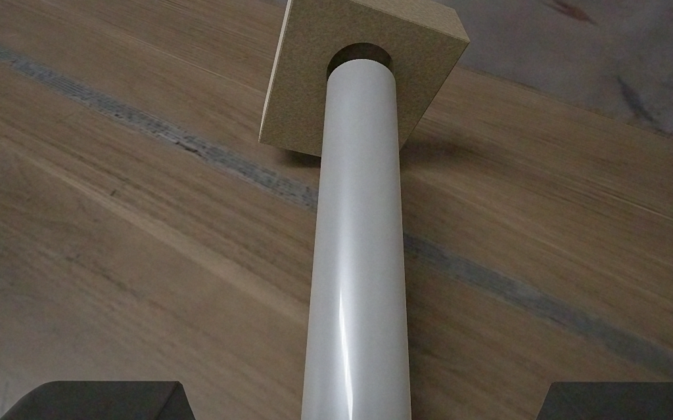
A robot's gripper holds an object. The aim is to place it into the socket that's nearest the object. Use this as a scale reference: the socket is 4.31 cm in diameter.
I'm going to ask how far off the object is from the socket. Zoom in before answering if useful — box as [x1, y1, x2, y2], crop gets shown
[210, 0, 540, 330]
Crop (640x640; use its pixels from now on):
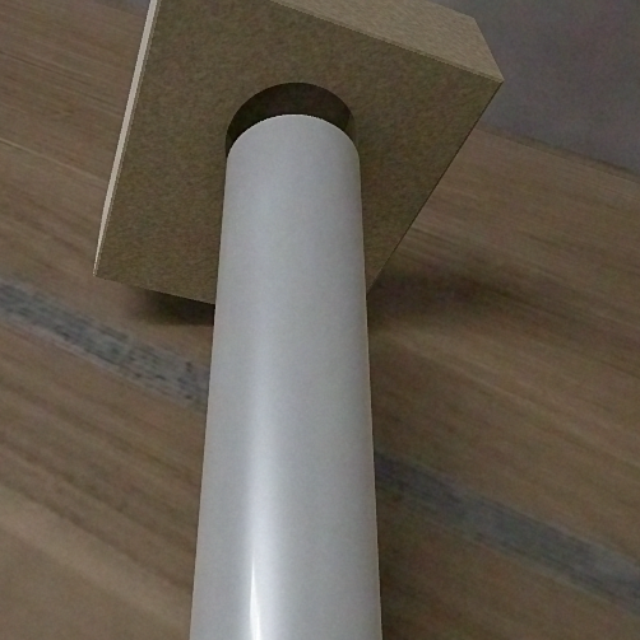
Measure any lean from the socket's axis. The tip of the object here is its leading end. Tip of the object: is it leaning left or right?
Right.
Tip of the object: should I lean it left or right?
Left.
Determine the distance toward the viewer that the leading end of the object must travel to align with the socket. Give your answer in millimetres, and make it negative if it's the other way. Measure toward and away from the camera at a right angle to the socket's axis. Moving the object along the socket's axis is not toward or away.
0
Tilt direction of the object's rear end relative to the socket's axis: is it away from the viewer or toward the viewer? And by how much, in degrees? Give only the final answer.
8 degrees away
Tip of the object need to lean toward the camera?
No
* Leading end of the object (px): (292, 166)
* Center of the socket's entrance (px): (291, 146)
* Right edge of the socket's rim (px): (358, 136)
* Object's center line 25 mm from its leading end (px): (291, 226)
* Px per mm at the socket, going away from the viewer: 2.8
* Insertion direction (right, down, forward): [-0.02, -0.79, 0.61]
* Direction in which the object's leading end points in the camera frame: [0.04, -0.88, 0.48]
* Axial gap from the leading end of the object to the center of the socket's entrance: 11 mm
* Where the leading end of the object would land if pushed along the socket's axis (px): (290, 146)
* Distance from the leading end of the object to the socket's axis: 0 mm
